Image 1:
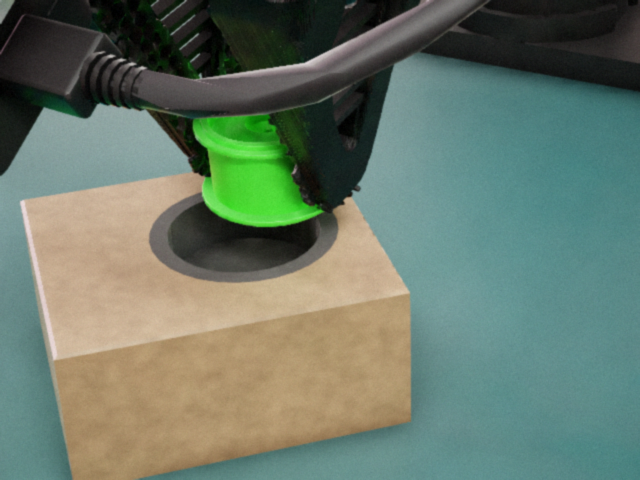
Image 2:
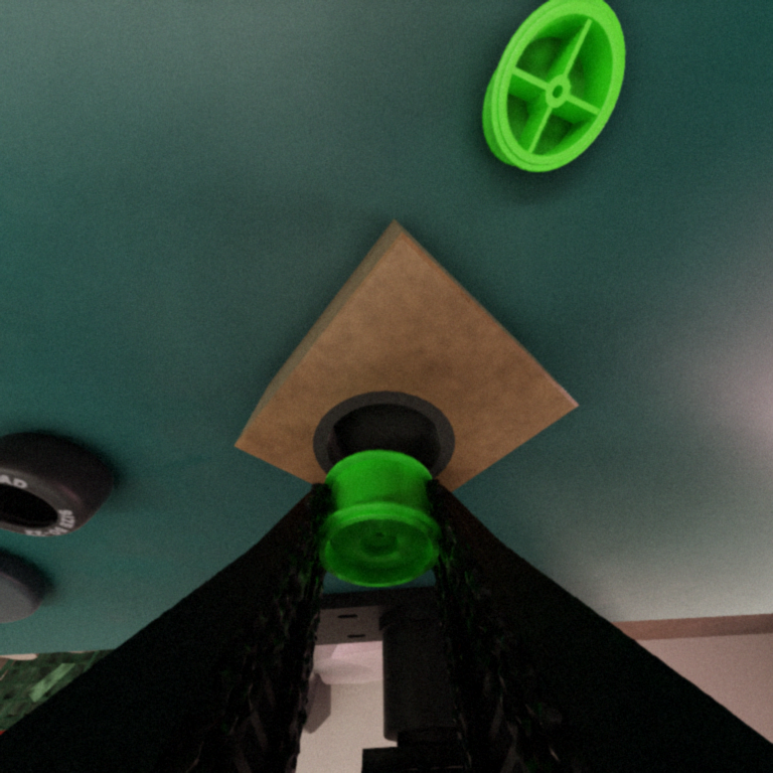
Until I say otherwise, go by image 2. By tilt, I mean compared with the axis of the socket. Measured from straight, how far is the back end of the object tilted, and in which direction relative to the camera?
3.9°, toward the camera
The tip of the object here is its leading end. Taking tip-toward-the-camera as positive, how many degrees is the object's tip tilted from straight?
-3.9 degrees
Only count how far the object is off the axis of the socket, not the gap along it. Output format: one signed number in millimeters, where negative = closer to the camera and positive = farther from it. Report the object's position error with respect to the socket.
10.7
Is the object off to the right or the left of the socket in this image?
The left
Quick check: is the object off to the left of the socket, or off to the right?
It's off to the left.
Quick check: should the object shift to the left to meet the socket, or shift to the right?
It should shift to the right.
